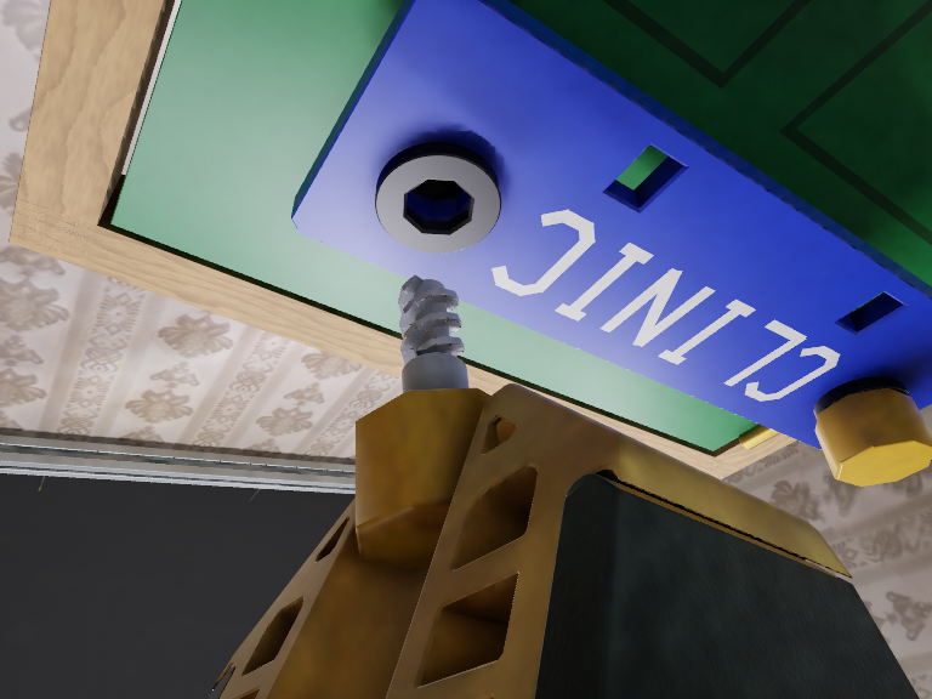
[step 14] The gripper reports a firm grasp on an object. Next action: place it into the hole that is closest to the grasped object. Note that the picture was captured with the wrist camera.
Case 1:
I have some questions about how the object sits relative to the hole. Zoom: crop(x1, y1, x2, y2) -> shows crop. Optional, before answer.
crop(240, 120, 620, 500)
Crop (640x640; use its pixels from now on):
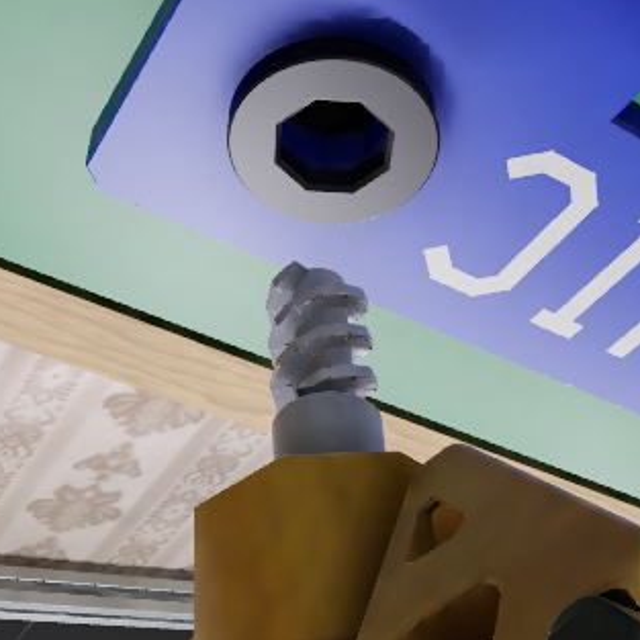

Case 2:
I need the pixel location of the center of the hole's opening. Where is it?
[334, 147]

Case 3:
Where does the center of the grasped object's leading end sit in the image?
[315, 285]

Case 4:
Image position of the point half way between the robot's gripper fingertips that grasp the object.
[377, 547]

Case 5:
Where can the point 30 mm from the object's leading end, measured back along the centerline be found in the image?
[336, 542]

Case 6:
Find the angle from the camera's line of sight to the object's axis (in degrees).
48 degrees

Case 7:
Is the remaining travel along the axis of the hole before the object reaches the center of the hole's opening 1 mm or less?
no

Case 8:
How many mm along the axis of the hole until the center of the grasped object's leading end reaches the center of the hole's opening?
19.6 mm

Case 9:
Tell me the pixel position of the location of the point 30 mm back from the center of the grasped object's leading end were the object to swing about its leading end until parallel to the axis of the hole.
[316, 537]

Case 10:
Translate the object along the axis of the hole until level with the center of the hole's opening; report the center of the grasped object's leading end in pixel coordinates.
[315, 160]

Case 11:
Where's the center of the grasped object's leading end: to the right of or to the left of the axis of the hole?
left

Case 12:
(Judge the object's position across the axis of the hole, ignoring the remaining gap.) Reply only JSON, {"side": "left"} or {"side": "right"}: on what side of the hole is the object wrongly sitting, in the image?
{"side": "left"}

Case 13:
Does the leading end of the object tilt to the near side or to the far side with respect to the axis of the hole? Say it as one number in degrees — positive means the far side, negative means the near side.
-2

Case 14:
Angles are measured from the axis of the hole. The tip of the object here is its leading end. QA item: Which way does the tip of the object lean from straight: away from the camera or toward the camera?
The tip leans 2° toward the camera.

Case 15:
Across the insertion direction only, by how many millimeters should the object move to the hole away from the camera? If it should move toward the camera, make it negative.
-1.9 mm

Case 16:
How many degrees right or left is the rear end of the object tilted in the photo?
3° right.

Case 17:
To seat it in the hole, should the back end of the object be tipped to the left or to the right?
left
